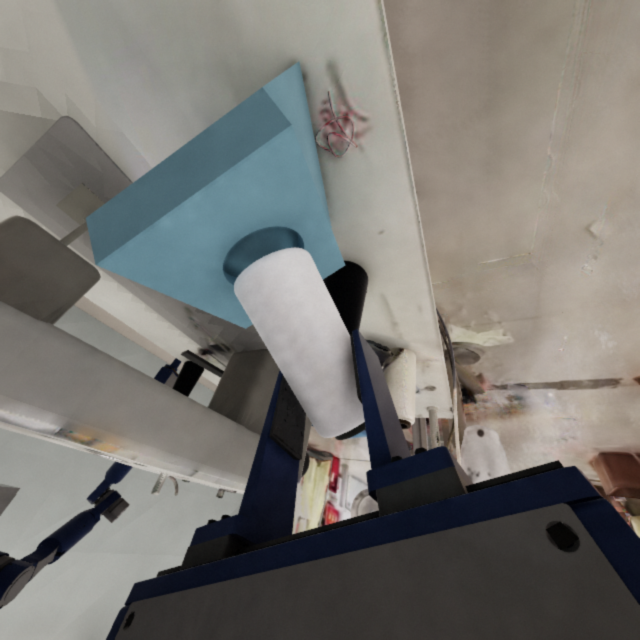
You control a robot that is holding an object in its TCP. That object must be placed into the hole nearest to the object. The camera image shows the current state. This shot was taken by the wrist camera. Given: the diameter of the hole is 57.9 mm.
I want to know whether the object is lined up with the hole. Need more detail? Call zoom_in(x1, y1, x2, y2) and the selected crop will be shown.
zoom_in(110, 110, 430, 430)
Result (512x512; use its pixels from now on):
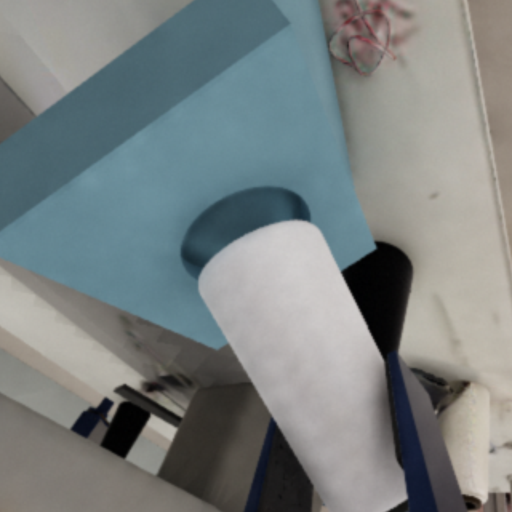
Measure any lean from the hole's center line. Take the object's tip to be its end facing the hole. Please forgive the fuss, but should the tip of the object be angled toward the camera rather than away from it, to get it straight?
No
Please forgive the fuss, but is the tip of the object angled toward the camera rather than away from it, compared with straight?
Yes
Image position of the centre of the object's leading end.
(257, 256)
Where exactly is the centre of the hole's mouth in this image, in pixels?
(249, 241)
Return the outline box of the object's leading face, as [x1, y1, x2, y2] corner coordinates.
[197, 217, 313, 290]
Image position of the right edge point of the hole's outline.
(309, 211)
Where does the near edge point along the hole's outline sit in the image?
(225, 196)
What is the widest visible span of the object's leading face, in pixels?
128 px
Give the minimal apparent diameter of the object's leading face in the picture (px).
50 px
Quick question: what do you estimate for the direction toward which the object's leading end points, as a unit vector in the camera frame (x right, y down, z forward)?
[-0.48, -0.87, 0.13]
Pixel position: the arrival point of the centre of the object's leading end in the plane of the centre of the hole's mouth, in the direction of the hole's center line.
(250, 241)
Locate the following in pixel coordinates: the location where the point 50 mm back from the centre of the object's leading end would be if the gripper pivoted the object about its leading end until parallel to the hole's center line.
(310, 355)
